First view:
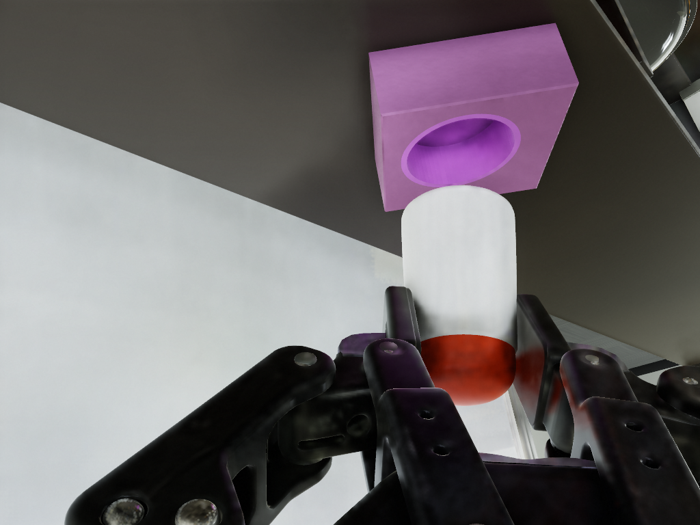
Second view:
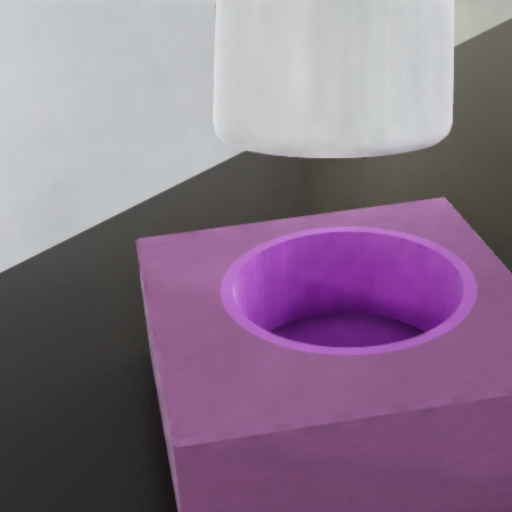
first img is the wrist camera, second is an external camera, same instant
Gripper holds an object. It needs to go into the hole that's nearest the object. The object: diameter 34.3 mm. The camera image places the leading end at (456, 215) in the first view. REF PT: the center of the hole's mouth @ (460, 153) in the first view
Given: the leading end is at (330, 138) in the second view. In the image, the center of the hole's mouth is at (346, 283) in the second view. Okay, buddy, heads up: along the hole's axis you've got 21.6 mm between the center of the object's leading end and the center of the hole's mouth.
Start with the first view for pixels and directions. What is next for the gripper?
Tilt the object's back end 9° to the right and 7° away from the viewer, pivoting on its leading end. Shift the object 5.7 mm to the right. Then push it straight in.
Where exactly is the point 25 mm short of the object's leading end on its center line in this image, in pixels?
(459, 287)
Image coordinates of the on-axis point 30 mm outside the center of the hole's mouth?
(481, 234)
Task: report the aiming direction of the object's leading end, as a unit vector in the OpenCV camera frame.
[0.06, -0.87, 0.48]
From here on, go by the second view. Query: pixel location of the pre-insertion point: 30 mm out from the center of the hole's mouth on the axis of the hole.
(347, 93)
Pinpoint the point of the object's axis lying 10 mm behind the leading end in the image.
(332, 68)
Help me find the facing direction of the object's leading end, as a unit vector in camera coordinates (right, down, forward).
[0.02, 0.93, 0.36]
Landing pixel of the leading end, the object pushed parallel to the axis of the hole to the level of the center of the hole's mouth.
(331, 267)
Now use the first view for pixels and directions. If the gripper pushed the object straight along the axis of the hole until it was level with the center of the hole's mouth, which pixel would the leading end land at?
(442, 158)
